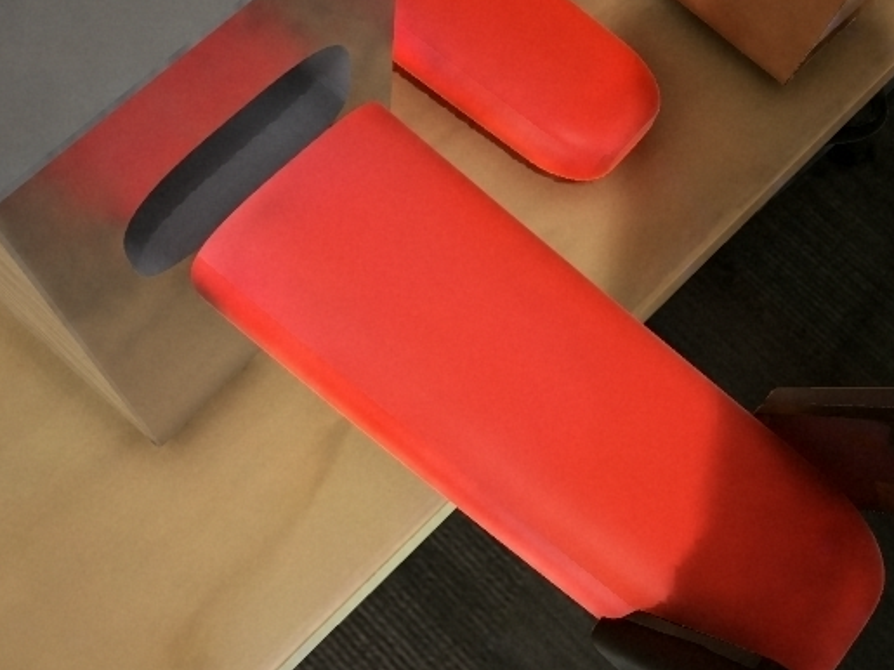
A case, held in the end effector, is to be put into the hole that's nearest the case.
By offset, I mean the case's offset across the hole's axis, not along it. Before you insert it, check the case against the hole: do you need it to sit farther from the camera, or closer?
Closer
